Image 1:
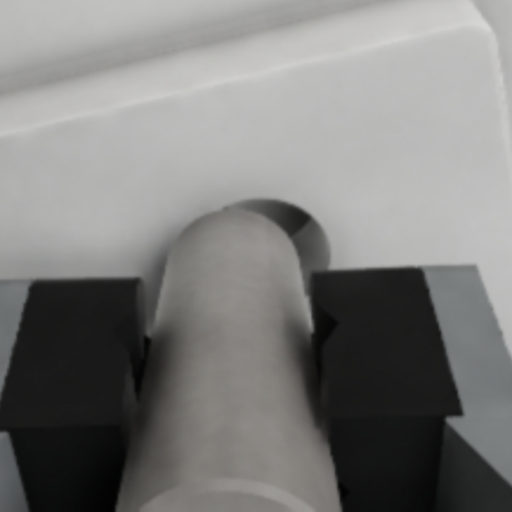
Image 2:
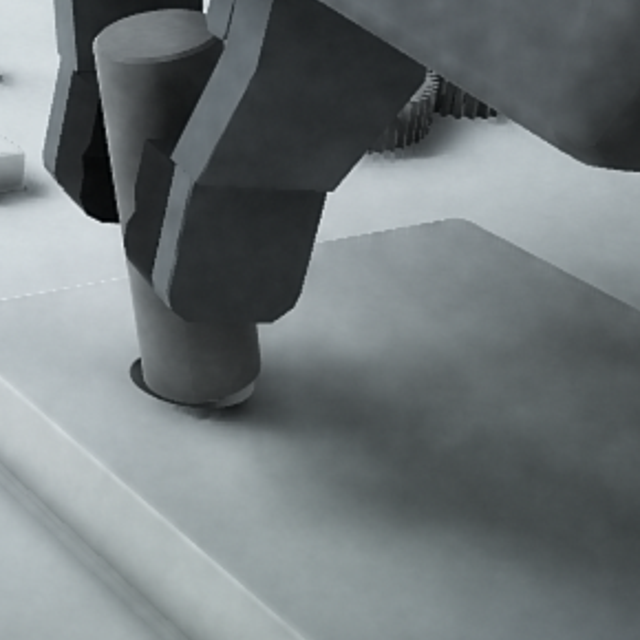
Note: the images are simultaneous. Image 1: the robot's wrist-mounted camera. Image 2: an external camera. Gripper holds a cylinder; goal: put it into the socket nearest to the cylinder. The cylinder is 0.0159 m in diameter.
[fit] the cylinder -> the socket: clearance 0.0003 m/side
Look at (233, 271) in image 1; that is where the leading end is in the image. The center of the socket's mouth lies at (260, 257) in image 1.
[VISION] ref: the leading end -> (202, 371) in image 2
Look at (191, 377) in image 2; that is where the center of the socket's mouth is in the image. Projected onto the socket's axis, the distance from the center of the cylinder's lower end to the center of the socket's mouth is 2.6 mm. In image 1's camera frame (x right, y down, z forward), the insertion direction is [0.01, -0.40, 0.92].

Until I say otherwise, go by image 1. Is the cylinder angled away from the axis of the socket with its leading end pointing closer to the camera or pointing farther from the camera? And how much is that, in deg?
farther, 15 deg

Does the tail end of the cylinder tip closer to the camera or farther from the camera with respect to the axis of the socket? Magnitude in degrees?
closer, 15 deg

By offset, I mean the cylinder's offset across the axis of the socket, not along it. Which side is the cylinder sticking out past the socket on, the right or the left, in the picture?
left

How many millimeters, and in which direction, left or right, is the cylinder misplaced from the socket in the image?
3.4 mm, left

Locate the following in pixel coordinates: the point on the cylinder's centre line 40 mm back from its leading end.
(229, 497)

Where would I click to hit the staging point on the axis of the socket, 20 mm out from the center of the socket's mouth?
(267, 381)

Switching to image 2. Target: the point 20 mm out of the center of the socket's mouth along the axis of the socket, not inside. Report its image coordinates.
(209, 243)

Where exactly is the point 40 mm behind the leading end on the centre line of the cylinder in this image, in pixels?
(166, 102)

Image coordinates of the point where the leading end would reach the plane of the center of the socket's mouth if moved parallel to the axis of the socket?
(200, 388)

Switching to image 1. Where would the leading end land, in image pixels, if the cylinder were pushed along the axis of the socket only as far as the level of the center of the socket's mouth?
(232, 257)

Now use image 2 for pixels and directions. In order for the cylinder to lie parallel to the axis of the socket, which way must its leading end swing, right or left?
left

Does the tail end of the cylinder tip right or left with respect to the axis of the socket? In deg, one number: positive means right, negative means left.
-13

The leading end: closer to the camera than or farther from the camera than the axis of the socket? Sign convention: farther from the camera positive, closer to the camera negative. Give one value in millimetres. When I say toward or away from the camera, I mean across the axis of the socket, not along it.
-3.1

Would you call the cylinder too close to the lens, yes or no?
Yes
